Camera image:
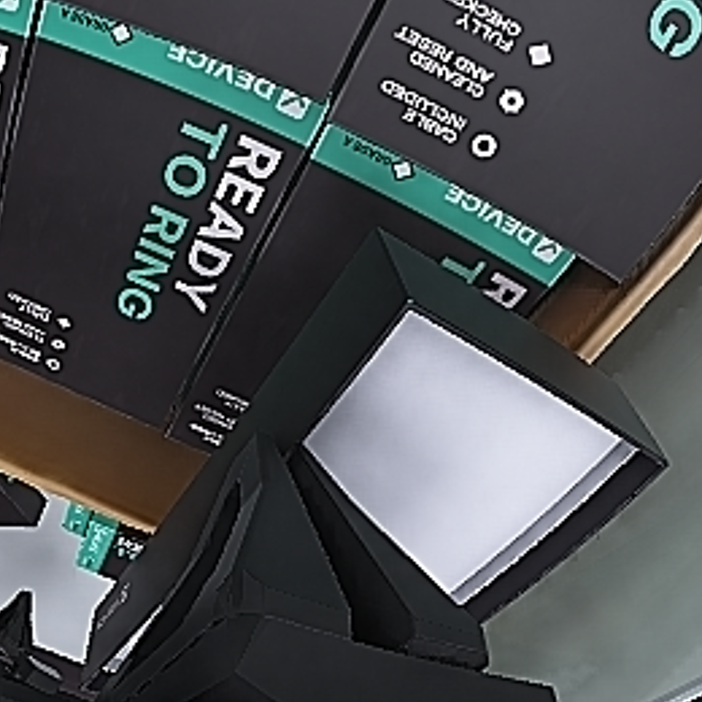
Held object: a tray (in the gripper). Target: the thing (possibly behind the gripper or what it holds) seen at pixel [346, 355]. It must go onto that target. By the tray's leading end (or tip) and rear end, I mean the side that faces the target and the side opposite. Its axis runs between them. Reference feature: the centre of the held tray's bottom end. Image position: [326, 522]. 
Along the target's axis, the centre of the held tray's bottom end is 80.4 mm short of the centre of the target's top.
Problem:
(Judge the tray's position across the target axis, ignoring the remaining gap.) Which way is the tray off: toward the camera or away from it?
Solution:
Away from the camera, 7.0 mm.
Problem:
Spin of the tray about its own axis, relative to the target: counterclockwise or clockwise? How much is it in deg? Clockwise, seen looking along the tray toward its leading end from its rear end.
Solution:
Clockwise, 6°
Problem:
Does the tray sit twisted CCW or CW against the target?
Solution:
It sits twisted 6° CW.
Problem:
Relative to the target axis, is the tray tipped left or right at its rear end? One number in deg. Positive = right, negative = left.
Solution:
11
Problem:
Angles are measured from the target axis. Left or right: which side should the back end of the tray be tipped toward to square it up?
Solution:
Left
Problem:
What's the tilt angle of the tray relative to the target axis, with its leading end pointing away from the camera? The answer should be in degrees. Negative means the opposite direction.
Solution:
7
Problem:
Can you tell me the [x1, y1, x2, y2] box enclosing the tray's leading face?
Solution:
[94, 224, 617, 670]
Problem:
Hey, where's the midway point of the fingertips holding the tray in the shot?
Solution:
[264, 448]
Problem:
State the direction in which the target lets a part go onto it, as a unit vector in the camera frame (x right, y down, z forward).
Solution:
[0.23, -0.65, 0.72]
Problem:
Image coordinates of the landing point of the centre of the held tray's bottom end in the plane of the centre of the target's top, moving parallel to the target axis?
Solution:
[345, 367]
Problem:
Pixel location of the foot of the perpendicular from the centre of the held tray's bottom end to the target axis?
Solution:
[327, 511]
